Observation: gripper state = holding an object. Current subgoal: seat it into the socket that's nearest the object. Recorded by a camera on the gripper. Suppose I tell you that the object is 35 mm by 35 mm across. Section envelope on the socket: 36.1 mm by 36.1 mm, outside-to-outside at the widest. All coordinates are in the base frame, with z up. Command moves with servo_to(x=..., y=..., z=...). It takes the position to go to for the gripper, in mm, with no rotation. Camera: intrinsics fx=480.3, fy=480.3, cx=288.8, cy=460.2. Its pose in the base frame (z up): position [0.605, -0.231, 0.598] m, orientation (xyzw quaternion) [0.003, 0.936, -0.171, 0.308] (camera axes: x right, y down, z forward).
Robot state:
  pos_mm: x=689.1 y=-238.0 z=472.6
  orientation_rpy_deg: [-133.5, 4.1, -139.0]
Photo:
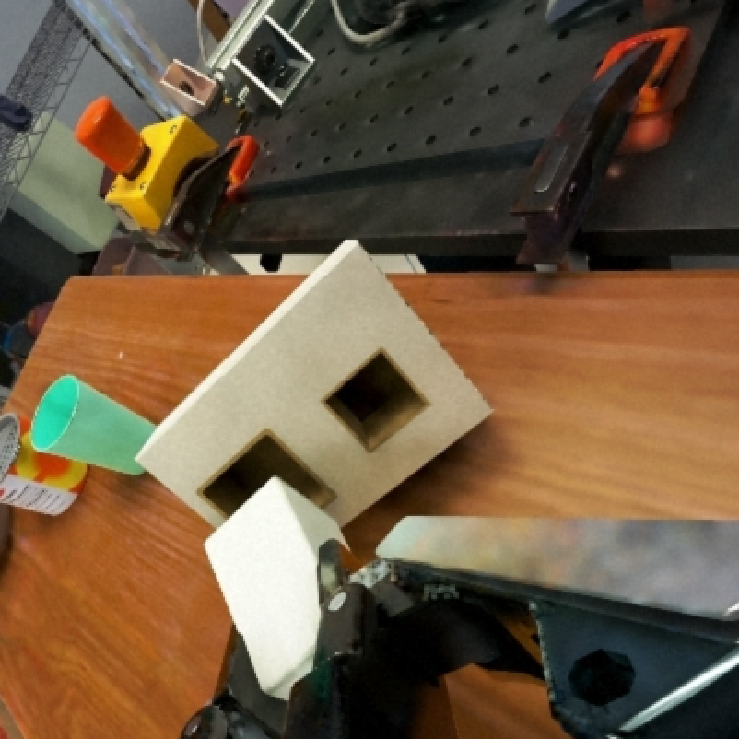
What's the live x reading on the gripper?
689.1 mm

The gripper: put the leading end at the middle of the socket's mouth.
servo_to(x=699.3, y=-253.9, z=465.3)
